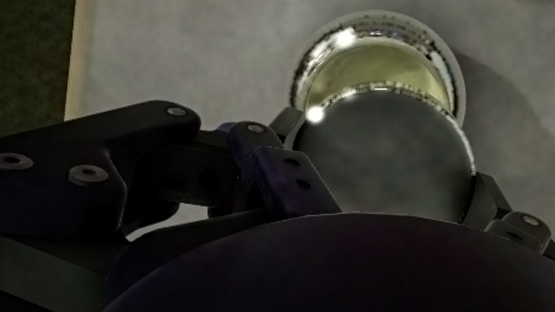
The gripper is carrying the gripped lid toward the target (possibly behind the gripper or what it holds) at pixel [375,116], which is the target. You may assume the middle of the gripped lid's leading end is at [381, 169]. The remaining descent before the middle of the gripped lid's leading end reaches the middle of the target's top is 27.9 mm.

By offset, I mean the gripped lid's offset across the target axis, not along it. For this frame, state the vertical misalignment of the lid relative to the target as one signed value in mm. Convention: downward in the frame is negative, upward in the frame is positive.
-12.7 mm
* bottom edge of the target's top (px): [375, 188]
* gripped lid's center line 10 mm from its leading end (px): [380, 178]
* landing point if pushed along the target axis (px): [381, 146]
